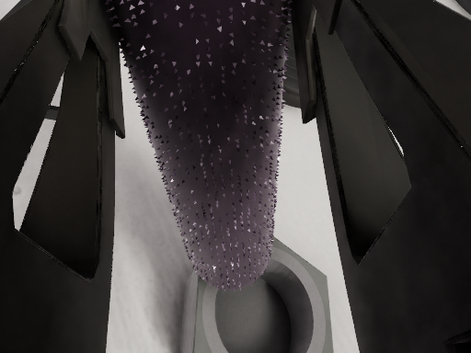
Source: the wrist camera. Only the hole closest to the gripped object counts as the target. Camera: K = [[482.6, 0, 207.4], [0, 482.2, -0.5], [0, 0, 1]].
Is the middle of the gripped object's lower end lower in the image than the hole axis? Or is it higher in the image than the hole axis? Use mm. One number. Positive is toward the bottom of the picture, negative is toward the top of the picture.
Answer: -22.8
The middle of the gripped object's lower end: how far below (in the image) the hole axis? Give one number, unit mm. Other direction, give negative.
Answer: -22.8
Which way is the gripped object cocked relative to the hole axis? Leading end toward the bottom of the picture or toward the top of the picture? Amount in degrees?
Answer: Down, 5°
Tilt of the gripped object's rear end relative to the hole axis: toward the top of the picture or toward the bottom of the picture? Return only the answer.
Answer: Up
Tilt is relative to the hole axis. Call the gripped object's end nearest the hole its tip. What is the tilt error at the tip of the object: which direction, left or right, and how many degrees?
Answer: Right, 14°
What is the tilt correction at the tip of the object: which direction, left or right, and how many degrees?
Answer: Left, 14°
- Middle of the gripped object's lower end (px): (229, 245)
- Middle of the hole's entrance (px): (264, 312)
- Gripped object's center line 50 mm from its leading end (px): (223, 193)
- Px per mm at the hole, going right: 2.3
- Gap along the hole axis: 8.0 mm
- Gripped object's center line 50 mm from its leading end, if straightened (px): (257, 204)
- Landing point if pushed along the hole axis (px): (226, 250)
